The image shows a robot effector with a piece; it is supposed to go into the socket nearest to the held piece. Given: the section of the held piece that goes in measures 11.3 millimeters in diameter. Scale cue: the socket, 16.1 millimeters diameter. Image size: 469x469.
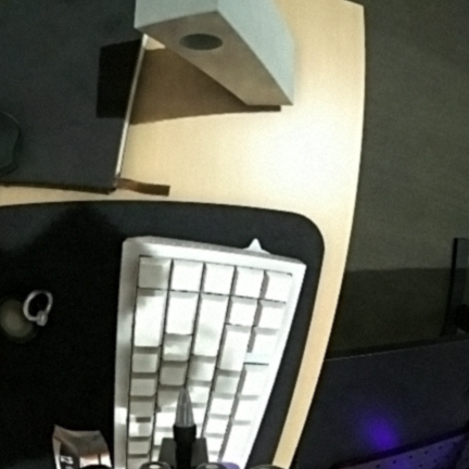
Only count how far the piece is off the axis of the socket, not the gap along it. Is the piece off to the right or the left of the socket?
It's off to the left.
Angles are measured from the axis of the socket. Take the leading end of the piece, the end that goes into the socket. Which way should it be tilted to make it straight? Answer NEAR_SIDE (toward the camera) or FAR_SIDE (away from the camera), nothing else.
NEAR_SIDE
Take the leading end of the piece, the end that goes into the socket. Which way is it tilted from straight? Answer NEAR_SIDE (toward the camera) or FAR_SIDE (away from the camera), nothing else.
FAR_SIDE
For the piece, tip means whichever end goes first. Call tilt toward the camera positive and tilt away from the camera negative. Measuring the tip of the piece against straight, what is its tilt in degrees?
-24°
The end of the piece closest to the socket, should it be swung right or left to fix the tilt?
It should be swung right.
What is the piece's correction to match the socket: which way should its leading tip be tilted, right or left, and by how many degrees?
Right, 2 degrees
